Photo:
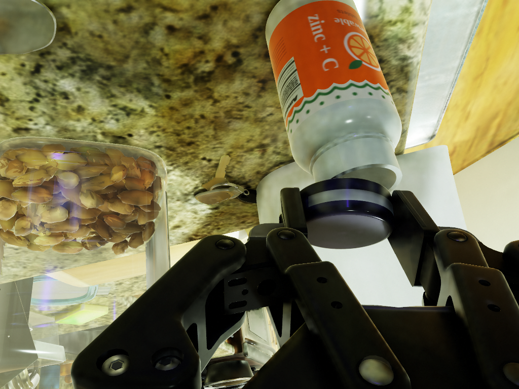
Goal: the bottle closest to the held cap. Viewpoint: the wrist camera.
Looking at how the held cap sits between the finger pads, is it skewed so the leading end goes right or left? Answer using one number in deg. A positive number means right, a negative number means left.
1
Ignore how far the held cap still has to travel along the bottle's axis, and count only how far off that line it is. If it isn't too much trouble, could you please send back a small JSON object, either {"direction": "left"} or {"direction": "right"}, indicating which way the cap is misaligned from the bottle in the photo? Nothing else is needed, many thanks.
{"direction": "left"}
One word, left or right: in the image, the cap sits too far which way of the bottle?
left
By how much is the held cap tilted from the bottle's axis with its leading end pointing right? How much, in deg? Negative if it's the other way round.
11
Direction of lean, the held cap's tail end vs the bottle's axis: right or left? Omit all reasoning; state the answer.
Left
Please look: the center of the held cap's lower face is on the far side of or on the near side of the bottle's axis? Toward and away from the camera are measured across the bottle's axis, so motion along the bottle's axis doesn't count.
Near side
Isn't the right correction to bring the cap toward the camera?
No
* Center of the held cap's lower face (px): (341, 200)
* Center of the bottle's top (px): (359, 187)
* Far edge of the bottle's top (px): (363, 203)
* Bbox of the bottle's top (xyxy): [318, 163, 401, 207]
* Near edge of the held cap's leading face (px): (334, 177)
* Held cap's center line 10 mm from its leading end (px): (342, 222)
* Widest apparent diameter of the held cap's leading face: 97 px
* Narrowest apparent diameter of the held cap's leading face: 43 px
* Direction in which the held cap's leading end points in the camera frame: [0.04, -0.88, 0.46]
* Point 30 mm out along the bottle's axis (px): (379, 252)
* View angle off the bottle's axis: 64°
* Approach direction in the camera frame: [-0.15, -0.87, 0.47]
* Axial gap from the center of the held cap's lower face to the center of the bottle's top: 5.3 mm
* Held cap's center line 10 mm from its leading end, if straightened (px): (347, 222)
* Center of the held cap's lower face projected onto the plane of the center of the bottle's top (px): (338, 189)
